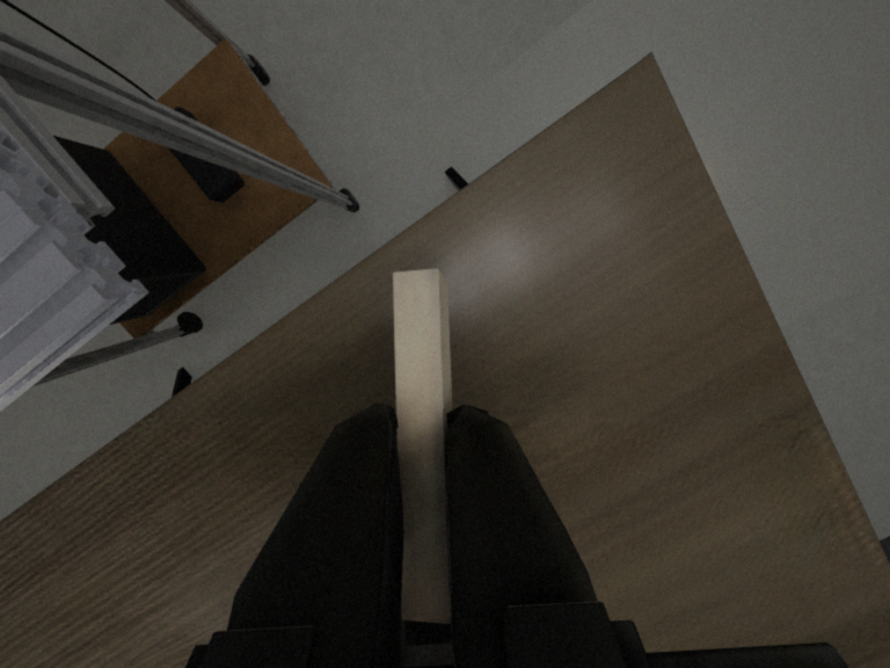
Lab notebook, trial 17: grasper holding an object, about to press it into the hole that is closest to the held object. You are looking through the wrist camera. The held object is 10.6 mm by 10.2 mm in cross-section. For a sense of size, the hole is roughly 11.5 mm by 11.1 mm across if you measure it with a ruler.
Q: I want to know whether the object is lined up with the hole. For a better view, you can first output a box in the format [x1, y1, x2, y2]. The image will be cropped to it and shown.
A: [250, 308, 610, 668]
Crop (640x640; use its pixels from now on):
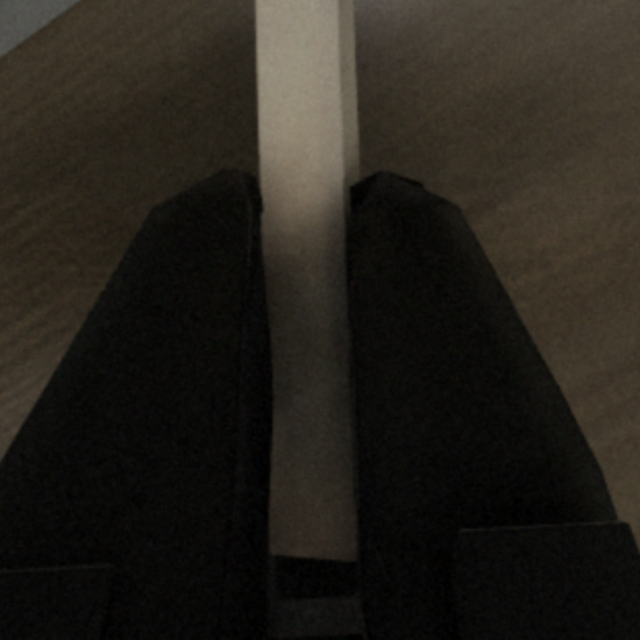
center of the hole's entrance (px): (311, 547)
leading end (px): (323, 527)
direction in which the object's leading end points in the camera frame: [0.04, 1.00, -0.09]
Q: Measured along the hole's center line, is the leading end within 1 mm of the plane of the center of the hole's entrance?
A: no
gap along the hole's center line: 6.2 mm
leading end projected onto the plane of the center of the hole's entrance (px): (326, 568)
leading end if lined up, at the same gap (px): (307, 507)
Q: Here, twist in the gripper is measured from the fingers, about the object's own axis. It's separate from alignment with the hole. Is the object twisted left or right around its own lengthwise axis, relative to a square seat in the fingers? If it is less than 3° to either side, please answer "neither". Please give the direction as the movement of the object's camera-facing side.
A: left
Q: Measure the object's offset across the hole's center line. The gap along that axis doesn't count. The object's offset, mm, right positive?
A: 1.7 mm
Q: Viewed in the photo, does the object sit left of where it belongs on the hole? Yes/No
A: No
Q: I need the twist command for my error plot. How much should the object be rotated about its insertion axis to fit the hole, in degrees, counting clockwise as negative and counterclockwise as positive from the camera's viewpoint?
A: 10°
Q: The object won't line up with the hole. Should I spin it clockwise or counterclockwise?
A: Spin it 10° counterclockwise.
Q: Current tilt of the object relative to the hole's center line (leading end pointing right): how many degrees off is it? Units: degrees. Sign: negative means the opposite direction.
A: -3
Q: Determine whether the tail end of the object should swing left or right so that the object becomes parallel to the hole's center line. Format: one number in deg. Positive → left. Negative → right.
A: 3
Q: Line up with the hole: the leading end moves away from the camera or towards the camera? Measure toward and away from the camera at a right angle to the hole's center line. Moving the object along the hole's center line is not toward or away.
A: away
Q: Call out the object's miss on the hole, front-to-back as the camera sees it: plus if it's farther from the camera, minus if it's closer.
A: -2.7 mm
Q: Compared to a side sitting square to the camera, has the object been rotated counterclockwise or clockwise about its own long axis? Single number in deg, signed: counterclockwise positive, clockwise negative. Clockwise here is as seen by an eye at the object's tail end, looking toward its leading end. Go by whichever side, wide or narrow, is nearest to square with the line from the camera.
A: -14
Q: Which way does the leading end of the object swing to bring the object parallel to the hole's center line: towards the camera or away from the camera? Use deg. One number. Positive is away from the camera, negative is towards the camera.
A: 19
